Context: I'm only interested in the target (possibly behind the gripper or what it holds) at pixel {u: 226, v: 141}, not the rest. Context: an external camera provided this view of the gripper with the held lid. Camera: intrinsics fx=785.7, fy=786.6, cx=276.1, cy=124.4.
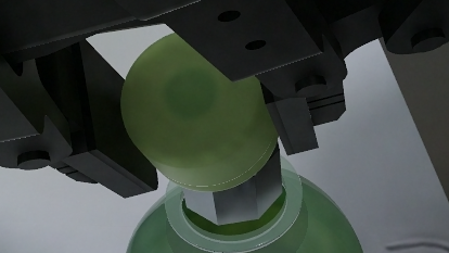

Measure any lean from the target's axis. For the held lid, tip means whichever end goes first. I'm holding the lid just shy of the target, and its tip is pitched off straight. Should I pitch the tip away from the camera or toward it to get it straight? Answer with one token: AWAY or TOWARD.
TOWARD
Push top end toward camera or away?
away
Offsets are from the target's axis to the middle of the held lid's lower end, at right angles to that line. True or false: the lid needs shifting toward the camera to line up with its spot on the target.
False
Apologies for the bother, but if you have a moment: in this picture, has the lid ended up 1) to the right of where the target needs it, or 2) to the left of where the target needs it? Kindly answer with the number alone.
2
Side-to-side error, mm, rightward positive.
-2.6 mm
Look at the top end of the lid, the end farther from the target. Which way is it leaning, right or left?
Left
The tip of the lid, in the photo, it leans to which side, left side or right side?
right
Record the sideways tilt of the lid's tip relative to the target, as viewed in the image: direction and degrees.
Right, 10°
